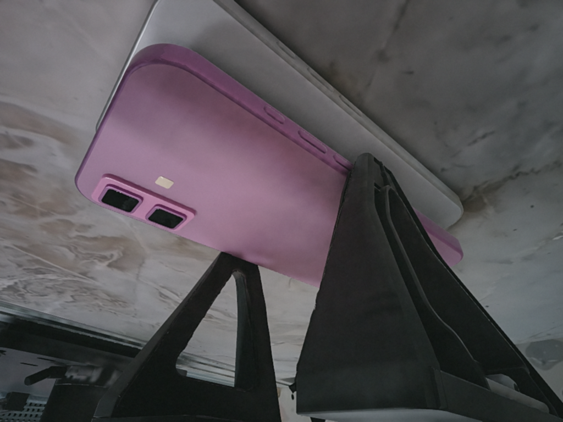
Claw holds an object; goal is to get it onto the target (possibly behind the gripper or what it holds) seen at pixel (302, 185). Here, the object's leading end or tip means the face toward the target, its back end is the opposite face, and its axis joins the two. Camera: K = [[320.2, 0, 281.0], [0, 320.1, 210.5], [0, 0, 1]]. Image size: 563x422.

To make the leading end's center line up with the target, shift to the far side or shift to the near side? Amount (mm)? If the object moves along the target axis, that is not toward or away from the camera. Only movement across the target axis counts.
6.2 mm to the near side
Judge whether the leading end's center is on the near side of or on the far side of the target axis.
far side
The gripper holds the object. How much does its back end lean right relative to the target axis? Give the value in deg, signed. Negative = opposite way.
-1
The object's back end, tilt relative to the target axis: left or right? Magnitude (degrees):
1° left
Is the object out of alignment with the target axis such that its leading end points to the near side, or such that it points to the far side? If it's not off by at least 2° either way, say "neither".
near side
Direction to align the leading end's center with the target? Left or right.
right
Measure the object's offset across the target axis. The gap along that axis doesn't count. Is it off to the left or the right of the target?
left
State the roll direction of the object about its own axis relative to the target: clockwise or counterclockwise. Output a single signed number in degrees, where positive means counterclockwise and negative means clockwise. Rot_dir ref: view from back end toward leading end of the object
0
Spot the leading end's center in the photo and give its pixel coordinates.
(295, 216)
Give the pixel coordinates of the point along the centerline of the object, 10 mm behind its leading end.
(294, 237)
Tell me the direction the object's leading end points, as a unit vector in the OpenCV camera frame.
[0.03, -0.82, 0.57]
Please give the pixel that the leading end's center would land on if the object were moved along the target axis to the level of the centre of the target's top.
(294, 195)
